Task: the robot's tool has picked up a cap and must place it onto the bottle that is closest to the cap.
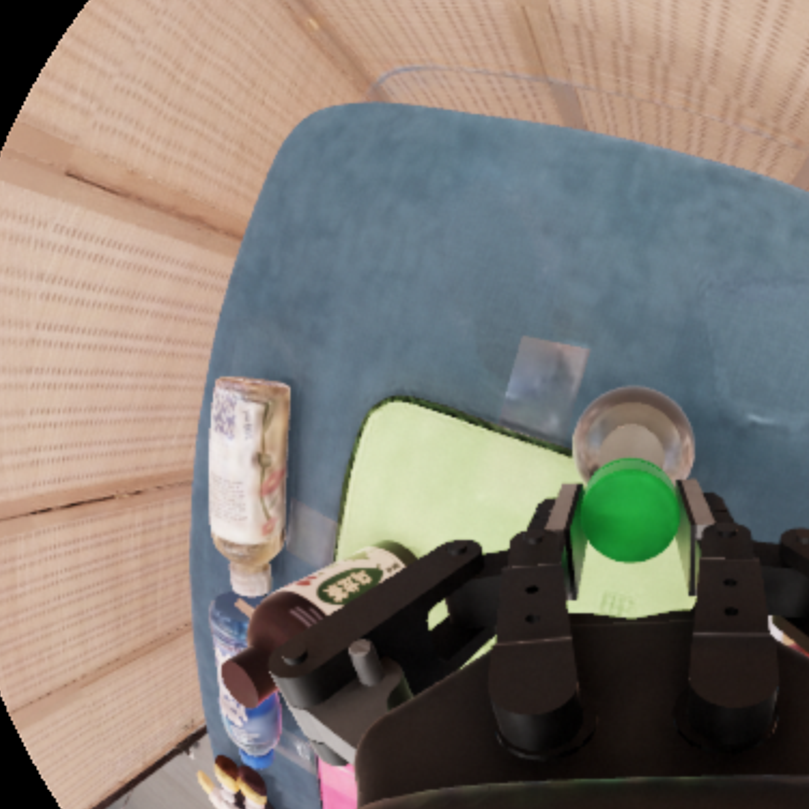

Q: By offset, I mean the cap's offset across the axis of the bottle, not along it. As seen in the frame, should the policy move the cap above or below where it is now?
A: Above
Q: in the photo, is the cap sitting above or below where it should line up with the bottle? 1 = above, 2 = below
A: 2
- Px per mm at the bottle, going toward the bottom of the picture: 2.5
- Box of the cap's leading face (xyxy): [584, 457, 676, 544]
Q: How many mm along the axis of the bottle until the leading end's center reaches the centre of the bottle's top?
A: Can't tell exactly when looking along the axis: about 16 to 36 mm. A look from the side would settle it.
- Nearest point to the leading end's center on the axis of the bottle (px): x=629, y=467
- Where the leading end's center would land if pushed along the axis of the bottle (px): x=631, y=487
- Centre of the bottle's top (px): x=631, y=458
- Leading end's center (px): x=630, y=502
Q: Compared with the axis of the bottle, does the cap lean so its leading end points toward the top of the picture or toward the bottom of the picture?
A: Up
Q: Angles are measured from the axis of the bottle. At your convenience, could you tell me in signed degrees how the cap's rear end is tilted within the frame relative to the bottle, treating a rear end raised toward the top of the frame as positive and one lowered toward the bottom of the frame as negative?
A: -6°
